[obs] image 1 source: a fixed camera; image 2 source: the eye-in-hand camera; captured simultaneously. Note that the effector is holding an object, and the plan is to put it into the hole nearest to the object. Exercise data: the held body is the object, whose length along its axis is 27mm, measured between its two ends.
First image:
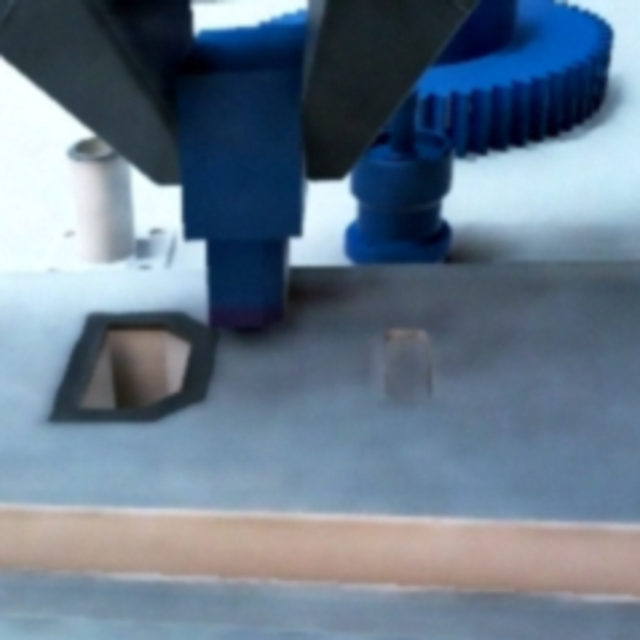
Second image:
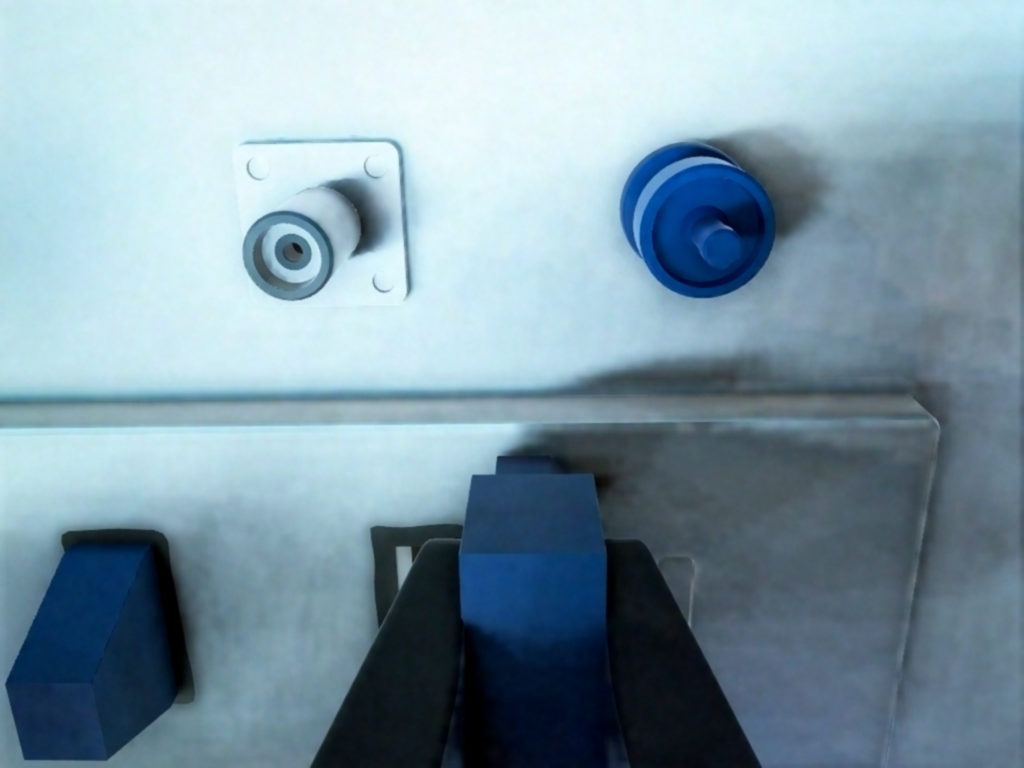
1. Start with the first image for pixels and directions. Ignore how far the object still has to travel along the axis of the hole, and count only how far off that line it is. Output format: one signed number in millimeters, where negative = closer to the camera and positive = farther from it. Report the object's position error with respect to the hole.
11.1

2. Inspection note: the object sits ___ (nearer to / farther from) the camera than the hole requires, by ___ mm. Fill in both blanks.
Farther from, 11.1 mm

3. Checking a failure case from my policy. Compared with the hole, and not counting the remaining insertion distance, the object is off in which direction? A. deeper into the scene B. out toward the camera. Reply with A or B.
A

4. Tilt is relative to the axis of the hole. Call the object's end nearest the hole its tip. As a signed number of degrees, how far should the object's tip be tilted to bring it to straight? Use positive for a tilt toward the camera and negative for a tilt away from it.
-4°

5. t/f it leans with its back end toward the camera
false

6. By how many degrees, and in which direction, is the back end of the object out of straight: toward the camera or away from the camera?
4°, away from the camera

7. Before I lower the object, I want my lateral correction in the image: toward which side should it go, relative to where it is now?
The left.
